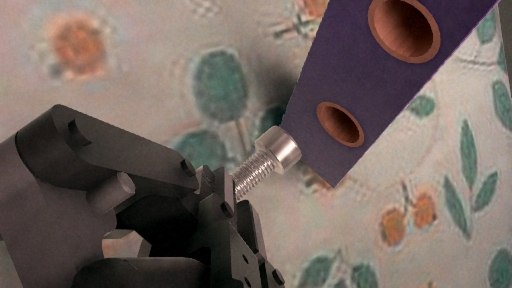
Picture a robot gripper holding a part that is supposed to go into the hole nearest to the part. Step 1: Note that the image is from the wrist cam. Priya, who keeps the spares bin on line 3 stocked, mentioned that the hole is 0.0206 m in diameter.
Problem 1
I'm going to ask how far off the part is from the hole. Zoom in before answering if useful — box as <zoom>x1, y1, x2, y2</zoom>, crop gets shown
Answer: <zoom>200, 30, 410, 240</zoom>
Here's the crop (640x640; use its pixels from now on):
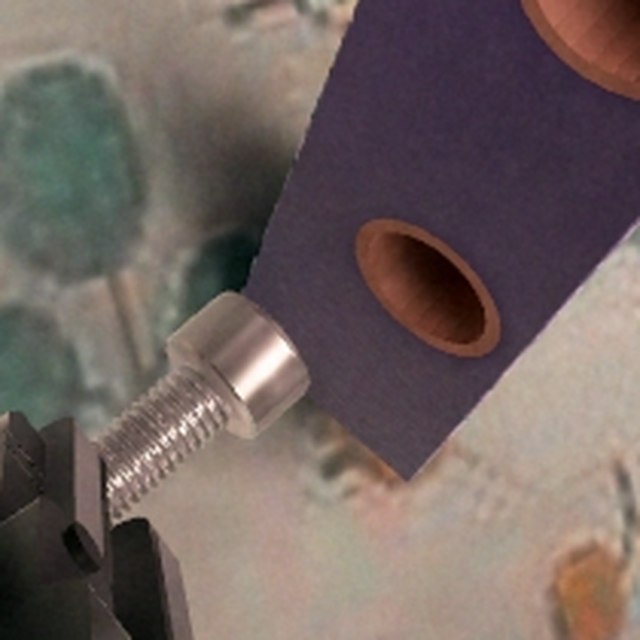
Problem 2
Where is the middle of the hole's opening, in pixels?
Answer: [425, 289]
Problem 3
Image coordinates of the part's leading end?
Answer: [266, 339]
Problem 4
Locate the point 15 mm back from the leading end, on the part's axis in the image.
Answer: [180, 414]
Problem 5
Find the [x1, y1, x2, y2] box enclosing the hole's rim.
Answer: [368, 231, 486, 344]
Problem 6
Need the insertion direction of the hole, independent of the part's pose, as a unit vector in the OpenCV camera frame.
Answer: [0.67, -0.65, 0.37]
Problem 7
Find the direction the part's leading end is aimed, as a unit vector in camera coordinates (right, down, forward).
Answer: [0.74, -0.62, 0.27]
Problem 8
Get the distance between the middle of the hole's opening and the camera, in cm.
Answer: 22.2 cm
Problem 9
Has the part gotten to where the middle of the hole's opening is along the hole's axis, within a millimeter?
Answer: no
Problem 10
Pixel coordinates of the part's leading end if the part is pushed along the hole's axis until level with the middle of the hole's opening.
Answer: [404, 201]
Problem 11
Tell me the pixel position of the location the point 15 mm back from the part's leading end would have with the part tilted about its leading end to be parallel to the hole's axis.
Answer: [189, 417]
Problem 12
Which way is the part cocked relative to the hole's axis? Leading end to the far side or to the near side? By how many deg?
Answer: 5.6° to the near side
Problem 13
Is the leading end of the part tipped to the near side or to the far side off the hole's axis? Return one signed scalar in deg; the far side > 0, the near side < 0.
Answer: -5.6
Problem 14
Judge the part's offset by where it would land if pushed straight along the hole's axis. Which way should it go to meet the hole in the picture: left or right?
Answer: Right
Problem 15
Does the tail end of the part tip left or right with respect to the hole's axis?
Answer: left
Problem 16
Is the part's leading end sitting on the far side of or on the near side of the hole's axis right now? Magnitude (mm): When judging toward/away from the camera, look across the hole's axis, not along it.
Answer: 13.0 mm to the near side
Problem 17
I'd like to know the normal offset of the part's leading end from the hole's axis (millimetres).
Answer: 16.8
